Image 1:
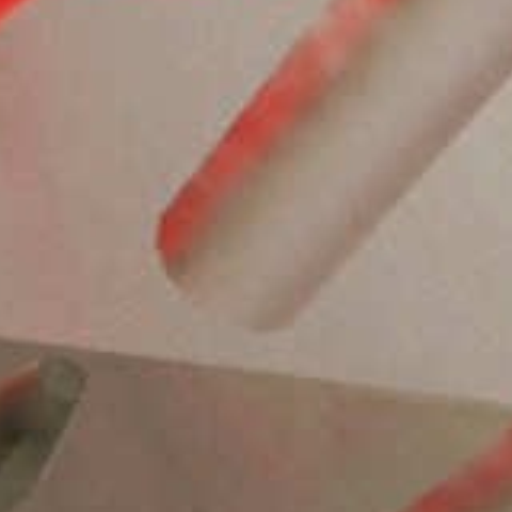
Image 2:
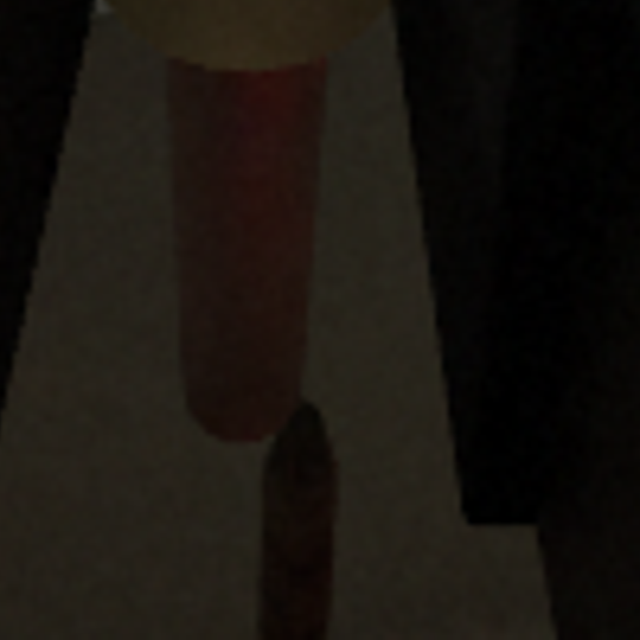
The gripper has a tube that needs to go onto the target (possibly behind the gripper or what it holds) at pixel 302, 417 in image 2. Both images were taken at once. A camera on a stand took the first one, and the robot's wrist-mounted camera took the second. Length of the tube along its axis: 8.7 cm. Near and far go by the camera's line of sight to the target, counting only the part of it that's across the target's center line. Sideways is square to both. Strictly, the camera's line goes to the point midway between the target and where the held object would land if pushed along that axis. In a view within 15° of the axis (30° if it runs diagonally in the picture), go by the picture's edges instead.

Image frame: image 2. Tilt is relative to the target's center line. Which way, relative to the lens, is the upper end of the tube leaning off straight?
Toward the lens
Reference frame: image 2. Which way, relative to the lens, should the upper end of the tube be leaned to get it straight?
Away from the lens
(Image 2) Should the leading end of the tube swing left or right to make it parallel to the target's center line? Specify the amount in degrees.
1 degree right
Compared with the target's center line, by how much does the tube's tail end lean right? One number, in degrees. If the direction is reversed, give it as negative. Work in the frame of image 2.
1
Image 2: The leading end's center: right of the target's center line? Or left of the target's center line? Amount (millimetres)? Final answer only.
6.3 mm left
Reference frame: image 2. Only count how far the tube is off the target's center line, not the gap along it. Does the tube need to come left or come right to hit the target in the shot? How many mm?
Right, 6.3 mm
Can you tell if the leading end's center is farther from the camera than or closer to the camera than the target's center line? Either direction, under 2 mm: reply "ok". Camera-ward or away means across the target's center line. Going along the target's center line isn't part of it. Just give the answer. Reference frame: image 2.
Closer
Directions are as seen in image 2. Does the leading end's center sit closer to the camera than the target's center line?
Yes
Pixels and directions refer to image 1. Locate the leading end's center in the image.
(231, 263)
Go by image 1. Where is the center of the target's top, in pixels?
(63, 377)
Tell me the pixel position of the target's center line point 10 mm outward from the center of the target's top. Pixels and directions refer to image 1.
(126, 310)
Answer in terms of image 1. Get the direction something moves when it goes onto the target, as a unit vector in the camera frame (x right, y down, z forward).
[-0.39, 0.55, 0.73]
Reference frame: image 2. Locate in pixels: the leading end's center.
(242, 379)
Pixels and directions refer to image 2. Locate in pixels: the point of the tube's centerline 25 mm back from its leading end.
(244, 250)
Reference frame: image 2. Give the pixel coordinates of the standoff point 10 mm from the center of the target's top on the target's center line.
(305, 367)
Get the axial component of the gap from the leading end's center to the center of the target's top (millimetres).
14.1
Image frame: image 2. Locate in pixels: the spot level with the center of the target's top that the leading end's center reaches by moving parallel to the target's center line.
(243, 451)
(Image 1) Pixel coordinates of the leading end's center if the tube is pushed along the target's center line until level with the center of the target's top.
(138, 358)
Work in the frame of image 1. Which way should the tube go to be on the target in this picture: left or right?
left
